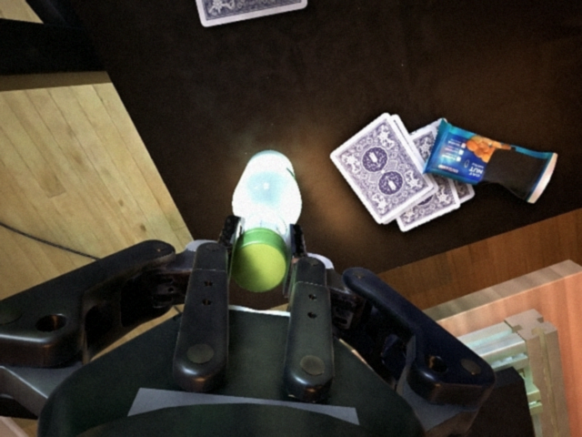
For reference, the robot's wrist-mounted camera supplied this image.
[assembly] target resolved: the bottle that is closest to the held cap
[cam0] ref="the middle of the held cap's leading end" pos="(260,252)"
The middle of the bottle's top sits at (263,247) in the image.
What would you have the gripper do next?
Shift the held cap 1.6 mm right and 1.7 mm towards the camera. Then push it straight on.
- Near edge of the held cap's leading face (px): (262,227)
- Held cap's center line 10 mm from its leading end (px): (259,261)
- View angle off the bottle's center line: 26.4 degrees
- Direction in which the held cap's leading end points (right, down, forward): [-0.05, -0.35, 0.93]
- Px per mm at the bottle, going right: 2.0
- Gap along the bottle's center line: 2.8 mm
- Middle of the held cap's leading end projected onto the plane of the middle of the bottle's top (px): (260,249)
